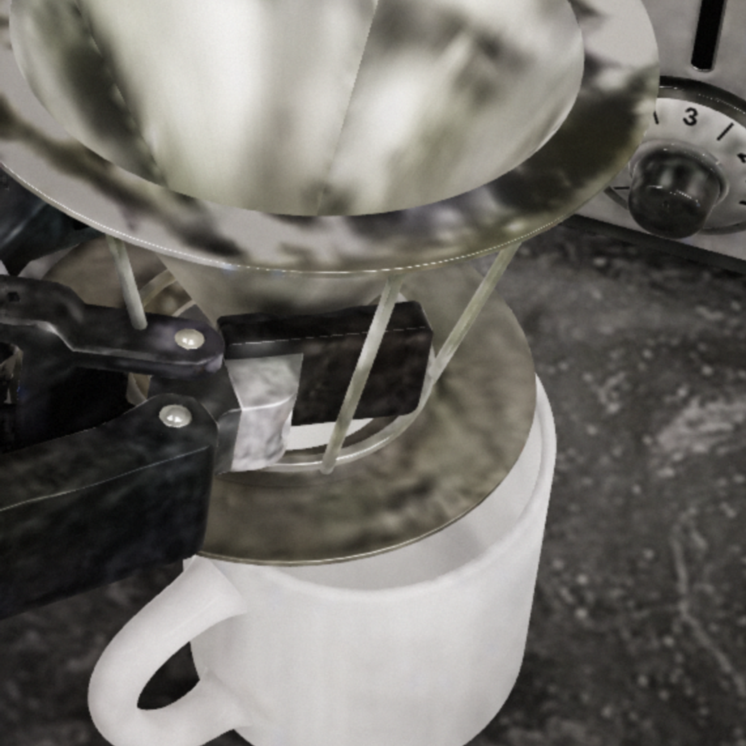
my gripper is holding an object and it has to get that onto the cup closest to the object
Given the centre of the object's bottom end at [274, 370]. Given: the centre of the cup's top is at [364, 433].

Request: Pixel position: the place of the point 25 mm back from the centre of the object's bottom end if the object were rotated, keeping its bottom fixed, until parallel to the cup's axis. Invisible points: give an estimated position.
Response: [272, 291]
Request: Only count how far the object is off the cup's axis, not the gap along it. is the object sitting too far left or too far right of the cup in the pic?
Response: too far left
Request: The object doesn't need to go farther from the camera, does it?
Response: Yes, it does.
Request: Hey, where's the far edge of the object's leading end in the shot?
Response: [276, 198]
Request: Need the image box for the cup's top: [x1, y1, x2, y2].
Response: [172, 280, 556, 600]
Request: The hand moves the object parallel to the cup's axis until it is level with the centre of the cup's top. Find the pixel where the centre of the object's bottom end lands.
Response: [275, 475]
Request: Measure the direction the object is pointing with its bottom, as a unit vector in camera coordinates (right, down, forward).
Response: [-0.10, 0.72, 0.69]
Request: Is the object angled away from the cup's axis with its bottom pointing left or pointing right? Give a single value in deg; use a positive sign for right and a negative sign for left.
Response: -4
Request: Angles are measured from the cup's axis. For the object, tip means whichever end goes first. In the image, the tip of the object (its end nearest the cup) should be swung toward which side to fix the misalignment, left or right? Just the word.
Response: right
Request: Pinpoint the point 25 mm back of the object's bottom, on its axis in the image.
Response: [282, 272]
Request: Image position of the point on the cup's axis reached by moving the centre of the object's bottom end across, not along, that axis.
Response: [368, 326]
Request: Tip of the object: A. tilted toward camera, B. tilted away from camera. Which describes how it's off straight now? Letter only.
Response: A
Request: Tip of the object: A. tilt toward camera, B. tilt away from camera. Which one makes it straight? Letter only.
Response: B
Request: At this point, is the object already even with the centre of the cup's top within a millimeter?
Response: no
